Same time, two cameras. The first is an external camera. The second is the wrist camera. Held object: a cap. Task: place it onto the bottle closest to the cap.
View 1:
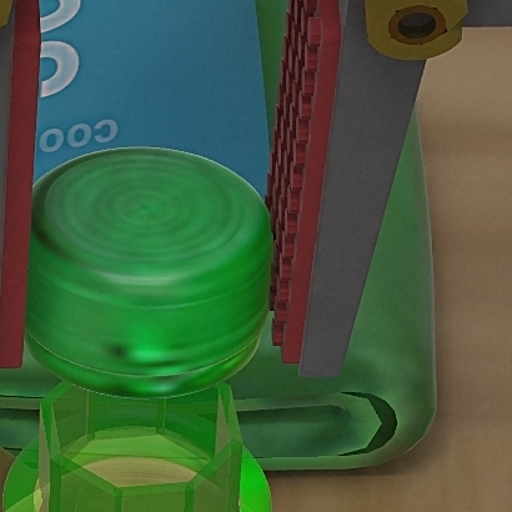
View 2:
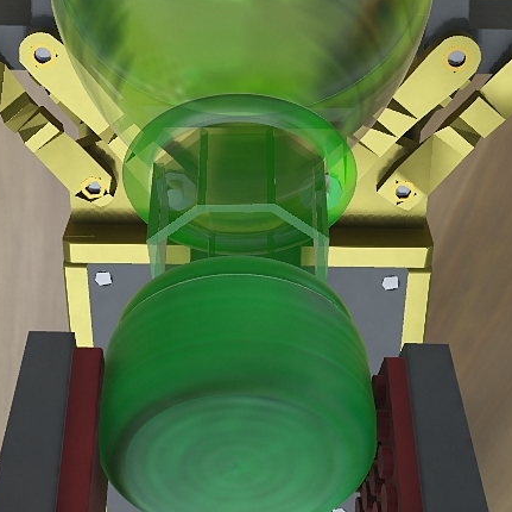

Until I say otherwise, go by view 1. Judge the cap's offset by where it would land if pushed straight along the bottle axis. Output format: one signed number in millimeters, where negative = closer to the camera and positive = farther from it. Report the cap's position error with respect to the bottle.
2.2
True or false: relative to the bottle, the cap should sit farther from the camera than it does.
False
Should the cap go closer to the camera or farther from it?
Closer
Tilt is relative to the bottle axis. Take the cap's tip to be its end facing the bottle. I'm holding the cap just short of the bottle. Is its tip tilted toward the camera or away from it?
Toward the camera.
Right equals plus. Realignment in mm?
0.6 mm
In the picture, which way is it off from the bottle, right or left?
left
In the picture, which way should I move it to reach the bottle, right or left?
right
